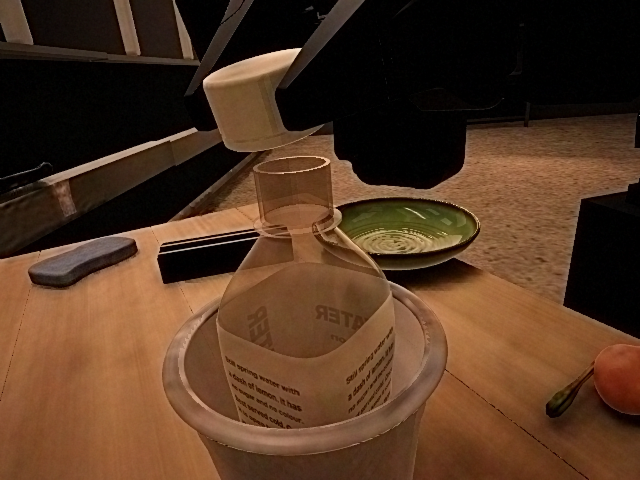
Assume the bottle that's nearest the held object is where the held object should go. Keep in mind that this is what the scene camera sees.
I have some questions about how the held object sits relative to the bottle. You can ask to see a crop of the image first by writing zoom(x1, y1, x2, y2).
zoom(190, 30, 360, 200)
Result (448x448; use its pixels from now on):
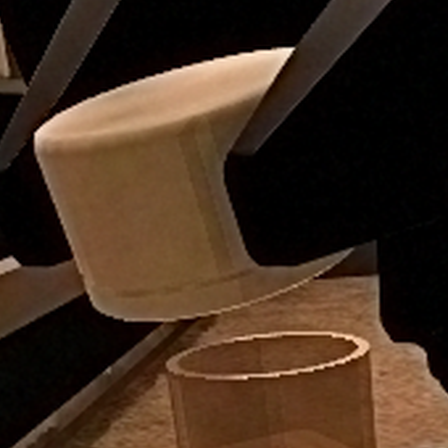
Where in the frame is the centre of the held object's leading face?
[228, 262]
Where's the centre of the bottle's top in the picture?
[267, 353]
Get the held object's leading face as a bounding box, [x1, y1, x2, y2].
[92, 210, 365, 323]
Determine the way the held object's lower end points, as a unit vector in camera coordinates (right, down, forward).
[0.23, 0.81, 0.54]
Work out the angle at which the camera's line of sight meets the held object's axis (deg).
73 degrees
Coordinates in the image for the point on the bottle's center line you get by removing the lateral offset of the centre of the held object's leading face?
[257, 256]
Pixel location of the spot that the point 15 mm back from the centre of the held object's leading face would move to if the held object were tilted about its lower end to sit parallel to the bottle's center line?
[211, 122]
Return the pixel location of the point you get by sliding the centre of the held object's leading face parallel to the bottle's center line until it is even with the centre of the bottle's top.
[239, 361]
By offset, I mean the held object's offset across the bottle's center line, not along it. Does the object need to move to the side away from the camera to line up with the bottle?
Yes
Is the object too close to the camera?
Yes.
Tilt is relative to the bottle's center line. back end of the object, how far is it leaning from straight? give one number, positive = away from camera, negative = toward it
-11°
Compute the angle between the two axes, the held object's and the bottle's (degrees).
14 degrees
